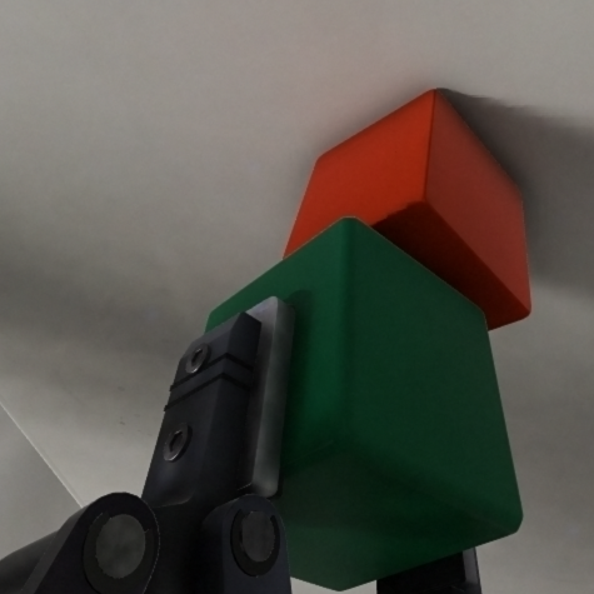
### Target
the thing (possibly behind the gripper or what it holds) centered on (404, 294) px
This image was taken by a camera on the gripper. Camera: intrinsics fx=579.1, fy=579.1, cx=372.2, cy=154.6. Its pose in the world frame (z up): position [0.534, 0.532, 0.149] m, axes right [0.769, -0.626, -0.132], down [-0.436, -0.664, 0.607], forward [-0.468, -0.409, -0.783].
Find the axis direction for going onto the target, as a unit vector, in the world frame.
[0.00, 0.00, -1.00]
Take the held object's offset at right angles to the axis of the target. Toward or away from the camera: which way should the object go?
Away from the camera
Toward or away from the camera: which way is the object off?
Toward the camera
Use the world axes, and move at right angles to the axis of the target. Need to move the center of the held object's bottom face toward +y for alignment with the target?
no
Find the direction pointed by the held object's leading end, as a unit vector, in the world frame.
[-0.11, 0.09, -0.99]
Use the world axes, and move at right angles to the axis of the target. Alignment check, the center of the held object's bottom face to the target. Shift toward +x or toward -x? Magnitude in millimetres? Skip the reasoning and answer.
+x, 8.7 mm
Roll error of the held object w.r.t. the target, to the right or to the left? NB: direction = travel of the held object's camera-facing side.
left
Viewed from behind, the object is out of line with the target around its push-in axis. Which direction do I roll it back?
Clockwise
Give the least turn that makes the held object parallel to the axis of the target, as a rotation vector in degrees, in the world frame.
[-5, -6, 0]
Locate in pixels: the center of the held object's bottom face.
(347, 309)
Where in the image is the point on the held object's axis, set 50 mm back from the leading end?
(342, 533)
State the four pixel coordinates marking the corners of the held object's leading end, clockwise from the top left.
(207, 309), (350, 207), (486, 308), (345, 385)
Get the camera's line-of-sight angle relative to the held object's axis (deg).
52.9 degrees
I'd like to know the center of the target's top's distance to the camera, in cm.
15.8 cm
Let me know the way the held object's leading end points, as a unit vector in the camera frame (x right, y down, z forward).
[-0.02, -0.61, 0.79]
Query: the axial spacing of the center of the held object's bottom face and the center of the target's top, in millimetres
9.0 mm
